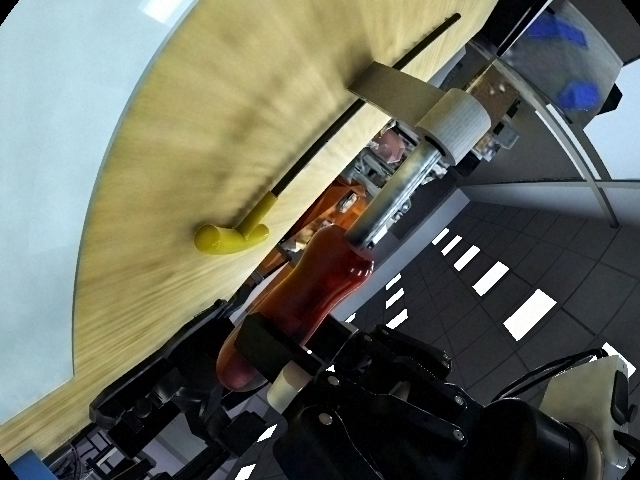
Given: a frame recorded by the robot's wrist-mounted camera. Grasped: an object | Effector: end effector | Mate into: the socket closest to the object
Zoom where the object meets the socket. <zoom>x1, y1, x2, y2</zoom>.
<zoom>380, 120, 480, 220</zoom>
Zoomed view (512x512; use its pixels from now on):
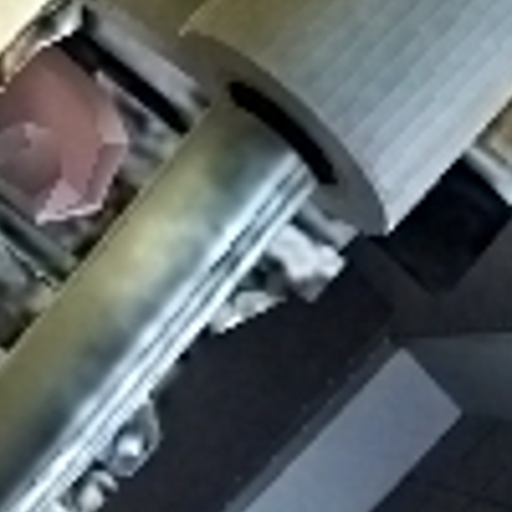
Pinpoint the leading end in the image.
(266, 142)
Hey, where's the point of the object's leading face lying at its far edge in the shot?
(256, 152)
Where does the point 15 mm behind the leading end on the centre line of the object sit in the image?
(147, 287)
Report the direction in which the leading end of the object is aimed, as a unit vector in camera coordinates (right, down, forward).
[0.61, -0.74, -0.30]
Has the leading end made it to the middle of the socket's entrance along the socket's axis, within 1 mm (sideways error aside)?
yes
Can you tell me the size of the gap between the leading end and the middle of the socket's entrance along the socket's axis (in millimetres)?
0.7
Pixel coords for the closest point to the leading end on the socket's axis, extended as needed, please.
(276, 140)
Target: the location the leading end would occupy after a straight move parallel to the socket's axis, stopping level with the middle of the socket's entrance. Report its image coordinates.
(272, 136)
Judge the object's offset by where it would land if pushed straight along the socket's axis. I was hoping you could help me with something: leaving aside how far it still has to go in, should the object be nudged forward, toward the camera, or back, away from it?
forward
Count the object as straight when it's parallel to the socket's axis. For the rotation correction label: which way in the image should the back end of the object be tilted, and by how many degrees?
Left, 4°
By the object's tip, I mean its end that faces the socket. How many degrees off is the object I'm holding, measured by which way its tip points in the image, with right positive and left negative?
-4°
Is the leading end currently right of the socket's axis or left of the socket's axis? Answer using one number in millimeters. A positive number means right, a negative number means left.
-0.4
